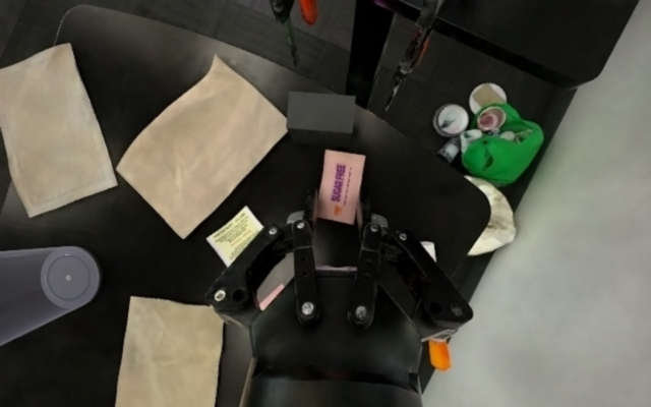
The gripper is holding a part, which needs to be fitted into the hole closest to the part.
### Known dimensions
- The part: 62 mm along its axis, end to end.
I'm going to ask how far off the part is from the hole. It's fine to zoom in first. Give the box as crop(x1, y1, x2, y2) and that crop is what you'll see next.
crop(260, 70, 430, 240)
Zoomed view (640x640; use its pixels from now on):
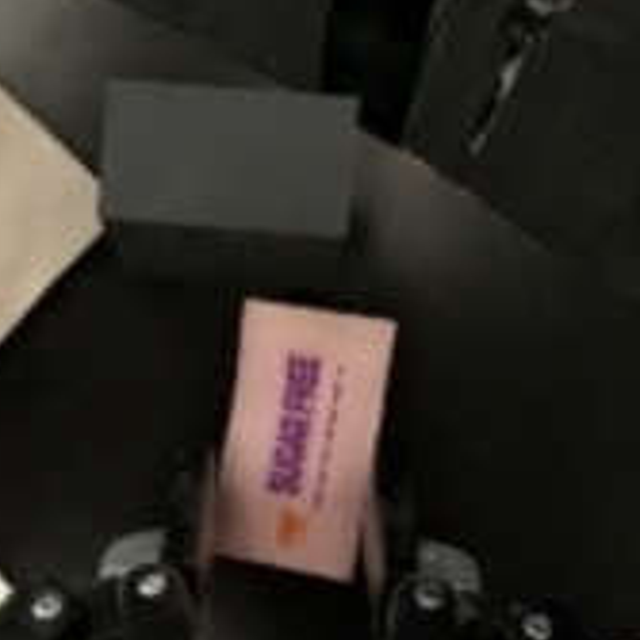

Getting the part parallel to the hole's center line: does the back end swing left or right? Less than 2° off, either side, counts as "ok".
right

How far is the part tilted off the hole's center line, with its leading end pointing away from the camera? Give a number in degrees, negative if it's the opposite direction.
-1

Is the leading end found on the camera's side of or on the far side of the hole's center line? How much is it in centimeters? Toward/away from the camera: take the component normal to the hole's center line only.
Hard to tell from this view: somewhere between 0.20 cm to the far side and 1.40 cm to the far side. A closer look or another angle would help.

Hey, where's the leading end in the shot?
(320, 309)

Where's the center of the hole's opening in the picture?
(220, 234)

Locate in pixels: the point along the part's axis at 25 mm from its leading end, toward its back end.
(303, 415)

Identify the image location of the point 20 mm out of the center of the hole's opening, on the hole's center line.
(213, 322)

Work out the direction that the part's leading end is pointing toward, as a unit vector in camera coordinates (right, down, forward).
[0.16, -0.99, -0.02]

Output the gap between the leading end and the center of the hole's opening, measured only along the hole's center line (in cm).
1.36

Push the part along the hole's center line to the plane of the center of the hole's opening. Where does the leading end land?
(325, 252)

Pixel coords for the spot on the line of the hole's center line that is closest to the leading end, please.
(215, 294)
